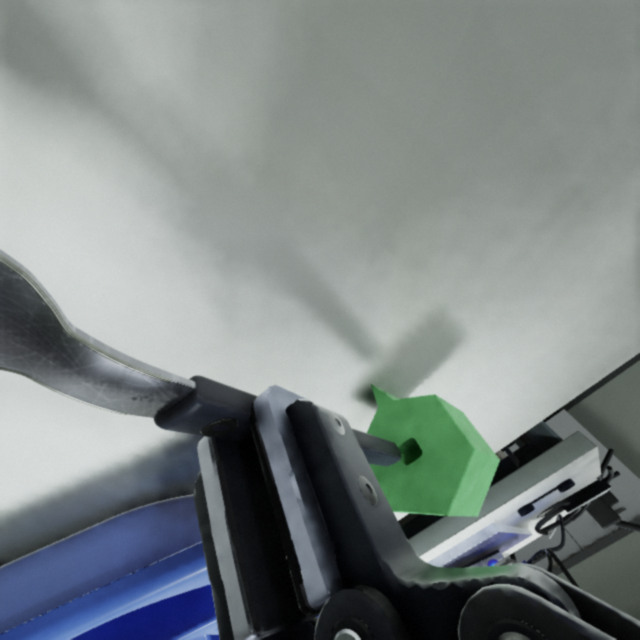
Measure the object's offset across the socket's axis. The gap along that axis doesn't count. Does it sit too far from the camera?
Yes.
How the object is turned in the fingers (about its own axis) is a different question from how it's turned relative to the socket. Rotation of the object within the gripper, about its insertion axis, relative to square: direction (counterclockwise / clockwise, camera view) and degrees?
clockwise, 6.8°
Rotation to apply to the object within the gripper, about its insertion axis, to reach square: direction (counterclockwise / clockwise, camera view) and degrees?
counterclockwise, 6.8°
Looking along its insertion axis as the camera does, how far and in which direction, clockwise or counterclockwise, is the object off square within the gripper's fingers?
It's 6.8° clockwise off square in the fingers.
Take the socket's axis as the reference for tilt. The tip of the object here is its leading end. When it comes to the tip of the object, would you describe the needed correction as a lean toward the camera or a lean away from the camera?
Toward
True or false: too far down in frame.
True
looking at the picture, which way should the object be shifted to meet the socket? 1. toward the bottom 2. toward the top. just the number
2
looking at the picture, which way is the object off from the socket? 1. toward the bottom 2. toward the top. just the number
1
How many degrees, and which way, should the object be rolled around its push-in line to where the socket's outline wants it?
6.5° counterclockwise.
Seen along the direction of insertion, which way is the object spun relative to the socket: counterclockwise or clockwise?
It's spun clockwise.
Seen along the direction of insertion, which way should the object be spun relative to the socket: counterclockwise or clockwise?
It should be spun counterclockwise.
